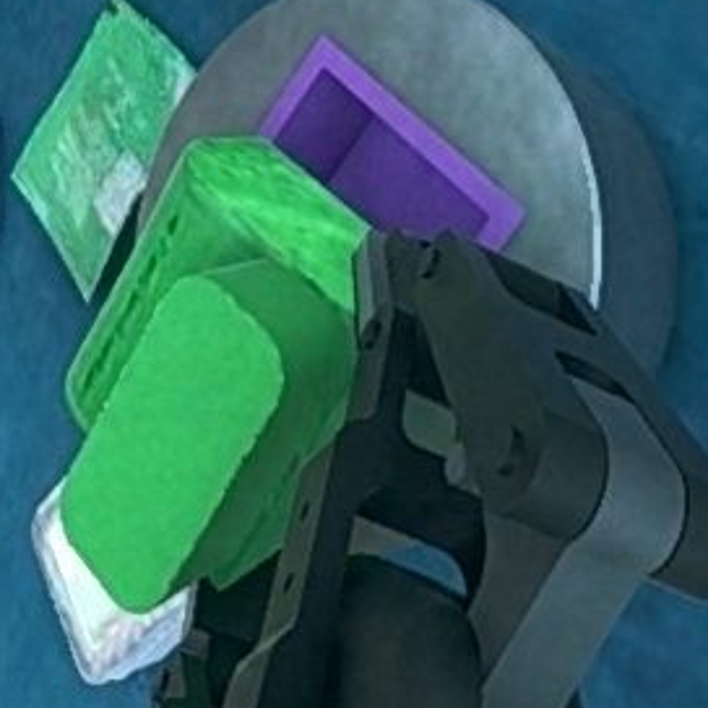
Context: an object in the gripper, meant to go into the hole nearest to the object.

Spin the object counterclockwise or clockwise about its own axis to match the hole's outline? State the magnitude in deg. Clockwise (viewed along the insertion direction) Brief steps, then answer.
Across its leading end, its midline runs from [205, 239] to [389, 413]
Matched to the hole, that would run from [207, 235] to [386, 417]
So it's rolled about 2° counterclockwise
Answer: 2° clockwise
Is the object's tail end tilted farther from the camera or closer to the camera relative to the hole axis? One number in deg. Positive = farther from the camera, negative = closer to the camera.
-4
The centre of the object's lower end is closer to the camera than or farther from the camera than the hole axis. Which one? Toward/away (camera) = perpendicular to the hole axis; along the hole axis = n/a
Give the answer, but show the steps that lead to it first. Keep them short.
Leading end at [291, 320], hole at [328, 238]
Gap along the axis ≈ 16.7 mm
Pushed straight in, it lands at [332, 320]
Its miss has a component of 10.1 px closer to the camera
Scale that way ≈ 3.13 px/mm
Offset = 10.1 / 3.13 = 3.2 mm
Answer: closer
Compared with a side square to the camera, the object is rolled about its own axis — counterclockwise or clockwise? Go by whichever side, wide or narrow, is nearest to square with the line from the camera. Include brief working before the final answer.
Across its leading end, its midline runs from [205, 239] to [389, 413]
Square to the camera, that would run from [254, 193] to [331, 457]
So it's rolled about 36° counterclockwise
Answer: counterclockwise
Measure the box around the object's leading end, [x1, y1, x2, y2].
[152, 135, 460, 520]
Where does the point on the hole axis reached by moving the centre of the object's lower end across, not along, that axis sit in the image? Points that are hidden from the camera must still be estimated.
[288, 233]
